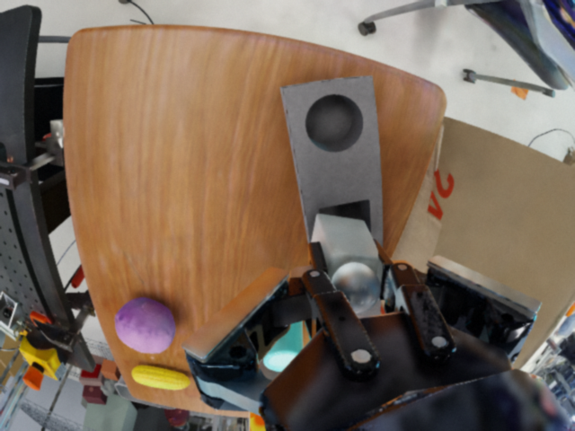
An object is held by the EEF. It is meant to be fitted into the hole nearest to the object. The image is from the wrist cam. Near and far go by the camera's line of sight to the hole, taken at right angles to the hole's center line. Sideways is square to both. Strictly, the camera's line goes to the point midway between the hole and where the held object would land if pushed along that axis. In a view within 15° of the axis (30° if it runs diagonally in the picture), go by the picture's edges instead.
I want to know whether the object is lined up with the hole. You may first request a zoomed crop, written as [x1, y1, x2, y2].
[200, 150, 430, 380]
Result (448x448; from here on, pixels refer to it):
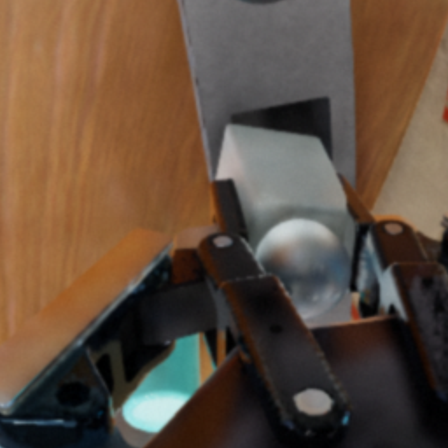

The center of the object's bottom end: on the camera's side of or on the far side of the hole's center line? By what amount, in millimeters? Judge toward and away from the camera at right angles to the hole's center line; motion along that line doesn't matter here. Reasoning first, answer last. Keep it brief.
Leading end at [264, 174], hole at [284, 149]
Gap along the axis ≈ 4.8 mm
Pushed straight in, it lands at [261, 167]
Its miss has a component of 7.1 px away from the camera
Scale that way ≈ 2.22 px/mm
Offset = 7.1 / 2.22 = 3.2 mm
=> 3.2 mm to the far side

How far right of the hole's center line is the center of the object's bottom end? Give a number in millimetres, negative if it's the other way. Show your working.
Leading end at [264, 174], hole at [284, 149]
Gap along the axis ≈ 4.8 mm
Pushed straight in, it lands at [261, 167]
Its miss has a component of 28.5 px left
Scale that way ≈ 2.66 px/mm
Offset = 28.5 / 2.66 = 10.7 mm
=> -10.7

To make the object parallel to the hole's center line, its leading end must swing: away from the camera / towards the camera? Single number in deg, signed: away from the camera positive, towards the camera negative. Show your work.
Leading end at [264, 174]
50 mm back along its center line: [290, 239]
If it were straight, that would be at [297, 263]
The difference has a component of 22.6 px towards the camera
At about 2.48 px/mm, that's 22.6 / 2.48 = 9.1 mm
Its tail end leans asin(9.1 / 50) = 10° that way, so its leading end points away from the camera
=> -10

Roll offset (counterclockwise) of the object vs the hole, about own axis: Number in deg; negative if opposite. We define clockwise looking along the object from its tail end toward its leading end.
-19

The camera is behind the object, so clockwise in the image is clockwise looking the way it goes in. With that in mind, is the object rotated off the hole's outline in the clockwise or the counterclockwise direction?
It's rotated off in the clockwise direction.
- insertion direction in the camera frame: [-0.06, -0.45, 0.89]
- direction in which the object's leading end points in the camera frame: [0.01, -0.29, 0.96]
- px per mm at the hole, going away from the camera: 2.2
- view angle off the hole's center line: 33°
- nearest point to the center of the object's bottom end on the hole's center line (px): [287, 156]
